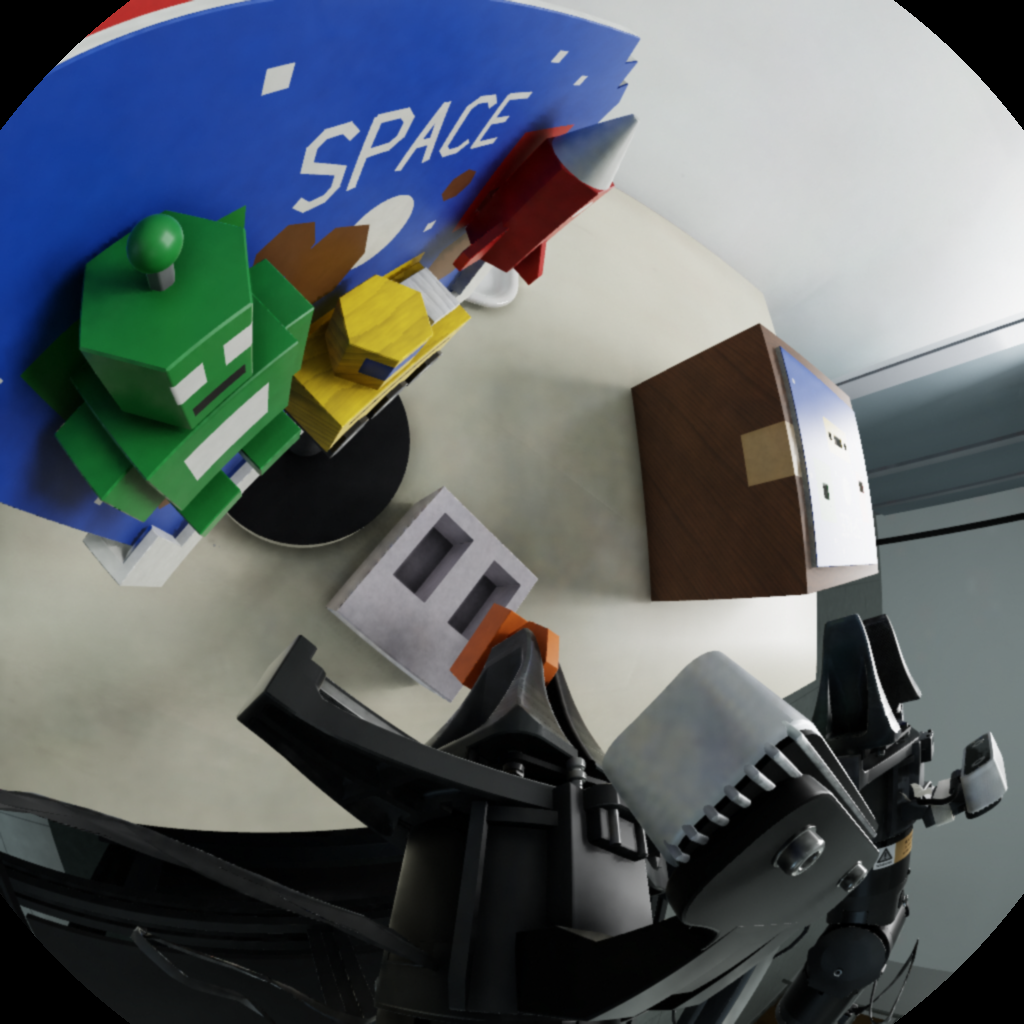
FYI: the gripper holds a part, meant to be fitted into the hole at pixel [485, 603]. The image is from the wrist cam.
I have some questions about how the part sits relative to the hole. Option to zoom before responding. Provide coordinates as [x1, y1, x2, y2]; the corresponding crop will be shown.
[380, 540, 630, 790]
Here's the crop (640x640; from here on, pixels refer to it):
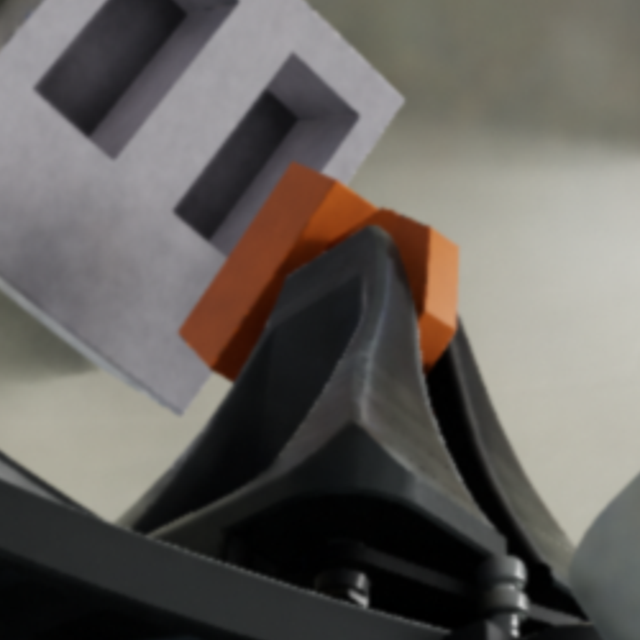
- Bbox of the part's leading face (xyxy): [176, 160, 361, 375]
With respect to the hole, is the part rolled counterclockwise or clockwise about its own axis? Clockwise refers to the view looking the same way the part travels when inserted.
Counterclockwise
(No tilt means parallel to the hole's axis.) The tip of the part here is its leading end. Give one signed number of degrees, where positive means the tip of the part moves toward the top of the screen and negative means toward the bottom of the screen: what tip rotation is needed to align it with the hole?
-9
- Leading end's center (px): [270, 269]
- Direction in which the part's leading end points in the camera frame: [-0.40, 0.03, 0.92]
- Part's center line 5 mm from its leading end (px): [279, 276]
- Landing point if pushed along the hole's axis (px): [225, 259]
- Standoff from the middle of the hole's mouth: 21.5 mm
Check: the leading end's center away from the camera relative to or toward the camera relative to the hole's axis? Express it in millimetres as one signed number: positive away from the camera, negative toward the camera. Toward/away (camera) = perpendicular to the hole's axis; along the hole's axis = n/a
-7.5
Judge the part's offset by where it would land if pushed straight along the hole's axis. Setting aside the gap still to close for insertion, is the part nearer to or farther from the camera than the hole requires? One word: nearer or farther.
nearer
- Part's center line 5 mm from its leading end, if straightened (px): [282, 272]
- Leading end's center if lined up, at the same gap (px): [318, 164]
